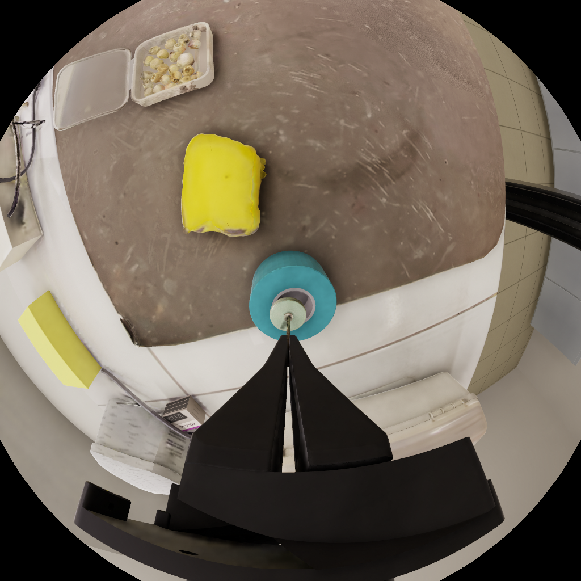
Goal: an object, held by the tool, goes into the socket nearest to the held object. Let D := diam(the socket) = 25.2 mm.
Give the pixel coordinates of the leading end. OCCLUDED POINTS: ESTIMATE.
(287, 312)

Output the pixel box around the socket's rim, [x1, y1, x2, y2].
[274, 290, 312, 323]

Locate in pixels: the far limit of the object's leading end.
(290, 327)

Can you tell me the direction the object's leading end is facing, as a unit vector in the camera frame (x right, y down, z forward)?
[-0.06, -0.42, 0.90]

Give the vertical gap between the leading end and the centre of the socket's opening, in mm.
5.4

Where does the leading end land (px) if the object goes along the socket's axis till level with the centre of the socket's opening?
(287, 308)
